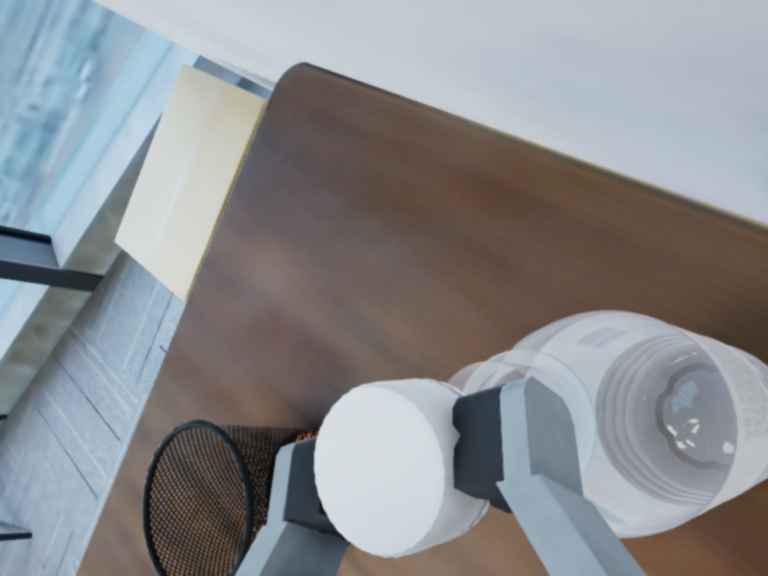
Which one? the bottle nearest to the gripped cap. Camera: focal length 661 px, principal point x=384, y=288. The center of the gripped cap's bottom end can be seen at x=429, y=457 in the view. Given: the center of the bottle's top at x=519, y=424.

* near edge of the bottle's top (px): x=592, y=418
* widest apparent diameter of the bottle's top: 153 px
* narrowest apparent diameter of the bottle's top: 136 px
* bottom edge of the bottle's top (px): x=529, y=503
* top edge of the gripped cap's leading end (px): x=420, y=379
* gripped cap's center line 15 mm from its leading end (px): x=384, y=467
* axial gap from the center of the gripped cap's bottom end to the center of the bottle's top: 22.8 mm
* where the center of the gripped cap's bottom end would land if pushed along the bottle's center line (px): x=485, y=451
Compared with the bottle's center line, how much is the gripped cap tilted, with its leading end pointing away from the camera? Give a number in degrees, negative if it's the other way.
+1
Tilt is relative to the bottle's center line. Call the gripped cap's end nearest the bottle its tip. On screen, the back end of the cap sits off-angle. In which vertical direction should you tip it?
Up
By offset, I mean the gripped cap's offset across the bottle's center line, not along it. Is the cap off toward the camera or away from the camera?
away from the camera
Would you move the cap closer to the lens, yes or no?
Yes
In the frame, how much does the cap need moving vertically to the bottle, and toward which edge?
5.3 mm, toward the top edge
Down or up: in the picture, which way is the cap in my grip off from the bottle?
down
